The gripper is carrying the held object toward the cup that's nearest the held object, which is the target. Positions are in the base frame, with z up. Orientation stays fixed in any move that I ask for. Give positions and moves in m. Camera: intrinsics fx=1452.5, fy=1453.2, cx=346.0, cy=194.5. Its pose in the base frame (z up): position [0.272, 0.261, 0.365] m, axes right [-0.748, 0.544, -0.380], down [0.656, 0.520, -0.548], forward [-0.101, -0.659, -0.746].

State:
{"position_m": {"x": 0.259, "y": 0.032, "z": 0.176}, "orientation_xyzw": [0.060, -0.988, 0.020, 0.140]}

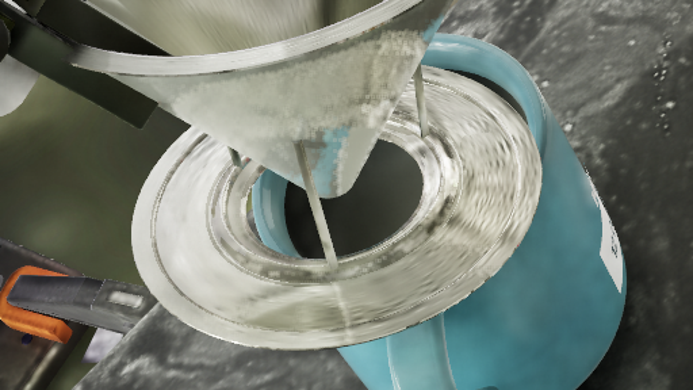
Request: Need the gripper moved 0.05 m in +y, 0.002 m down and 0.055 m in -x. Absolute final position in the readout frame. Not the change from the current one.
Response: {"x": 0.204, "y": 0.082, "z": 0.174}

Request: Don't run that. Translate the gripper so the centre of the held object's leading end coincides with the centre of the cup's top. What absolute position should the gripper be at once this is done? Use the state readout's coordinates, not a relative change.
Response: {"x": 0.238, "y": 0.016, "z": 0.156}
